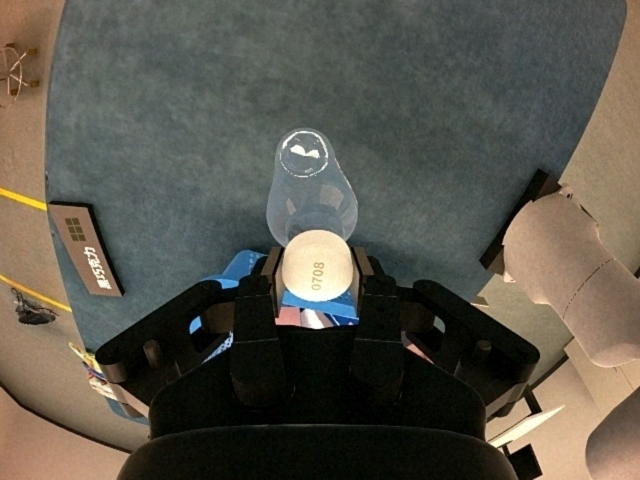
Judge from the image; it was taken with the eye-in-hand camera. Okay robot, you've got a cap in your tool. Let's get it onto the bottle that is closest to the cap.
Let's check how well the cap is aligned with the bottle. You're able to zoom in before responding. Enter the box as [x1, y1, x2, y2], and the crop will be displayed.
[250, 200, 350, 300]
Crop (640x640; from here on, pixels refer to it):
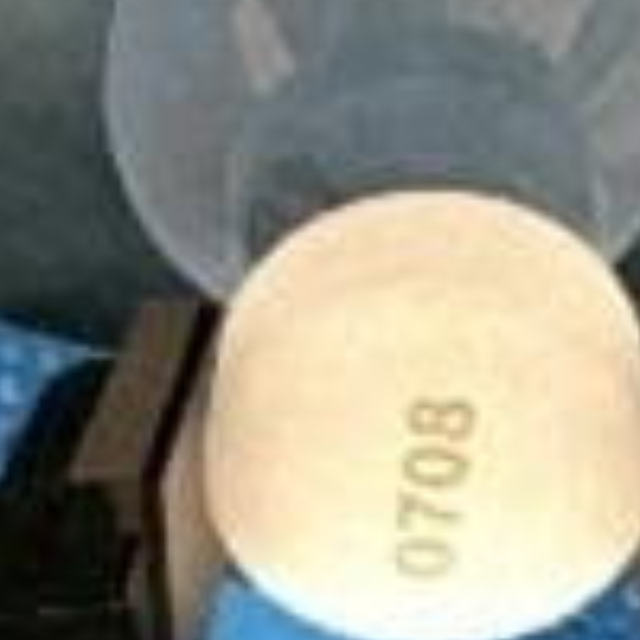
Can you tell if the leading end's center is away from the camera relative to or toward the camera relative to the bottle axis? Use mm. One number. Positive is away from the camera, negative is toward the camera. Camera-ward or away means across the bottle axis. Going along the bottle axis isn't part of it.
5
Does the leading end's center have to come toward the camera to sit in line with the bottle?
Yes
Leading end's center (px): (431, 368)
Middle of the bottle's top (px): (427, 295)
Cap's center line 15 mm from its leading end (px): (432, 479)
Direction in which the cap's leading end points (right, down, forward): [-0.01, -0.53, 0.85]
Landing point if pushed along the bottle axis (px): (427, 338)
